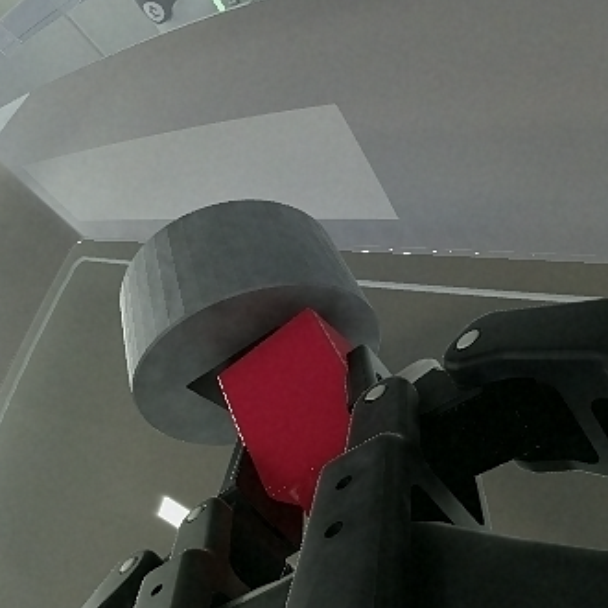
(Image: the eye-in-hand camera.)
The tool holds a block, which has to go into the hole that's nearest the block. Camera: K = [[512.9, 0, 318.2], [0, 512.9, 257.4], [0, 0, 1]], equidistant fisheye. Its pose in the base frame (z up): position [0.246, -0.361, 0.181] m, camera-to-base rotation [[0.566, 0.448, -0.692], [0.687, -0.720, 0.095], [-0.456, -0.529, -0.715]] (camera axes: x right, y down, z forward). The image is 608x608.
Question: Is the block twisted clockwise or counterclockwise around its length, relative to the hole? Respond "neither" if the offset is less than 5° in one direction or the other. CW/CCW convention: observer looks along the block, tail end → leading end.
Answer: neither
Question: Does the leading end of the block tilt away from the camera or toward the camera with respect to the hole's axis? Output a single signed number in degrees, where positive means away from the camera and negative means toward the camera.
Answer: 0.5
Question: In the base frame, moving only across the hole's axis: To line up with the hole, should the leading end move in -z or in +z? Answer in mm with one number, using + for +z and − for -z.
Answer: -3.9
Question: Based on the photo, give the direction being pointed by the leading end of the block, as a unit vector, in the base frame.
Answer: [-0.97, 0.23, 0.02]
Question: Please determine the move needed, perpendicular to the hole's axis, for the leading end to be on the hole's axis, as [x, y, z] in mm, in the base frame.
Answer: [-3.4, -11.2, -3.9]
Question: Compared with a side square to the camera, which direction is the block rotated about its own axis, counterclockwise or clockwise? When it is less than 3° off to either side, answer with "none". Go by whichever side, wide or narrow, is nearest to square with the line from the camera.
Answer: counterclockwise
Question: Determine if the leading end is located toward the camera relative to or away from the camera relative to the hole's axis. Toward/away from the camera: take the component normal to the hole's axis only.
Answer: toward
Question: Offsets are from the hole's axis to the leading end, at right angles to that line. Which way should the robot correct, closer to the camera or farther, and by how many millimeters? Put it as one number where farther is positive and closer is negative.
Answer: +7.9 mm
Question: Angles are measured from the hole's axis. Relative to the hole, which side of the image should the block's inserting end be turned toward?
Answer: Right
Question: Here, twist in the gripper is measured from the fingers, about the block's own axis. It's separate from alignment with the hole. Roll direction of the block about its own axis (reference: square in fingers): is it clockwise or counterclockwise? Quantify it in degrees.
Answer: 0.0°
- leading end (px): [291, 364]
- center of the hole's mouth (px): [262, 379]
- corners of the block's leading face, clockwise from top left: [215, 377], [308, 305], [359, 351], [278, 410]
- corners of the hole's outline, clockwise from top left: [184, 386], [278, 325], [332, 370], [249, 421]
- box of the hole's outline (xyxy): [184, 325, 332, 421]
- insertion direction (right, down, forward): [-0.34, -0.64, 0.69]
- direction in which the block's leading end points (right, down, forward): [-0.40, -0.61, 0.68]
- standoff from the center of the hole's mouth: 4.0 mm
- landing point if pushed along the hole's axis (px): [287, 353]
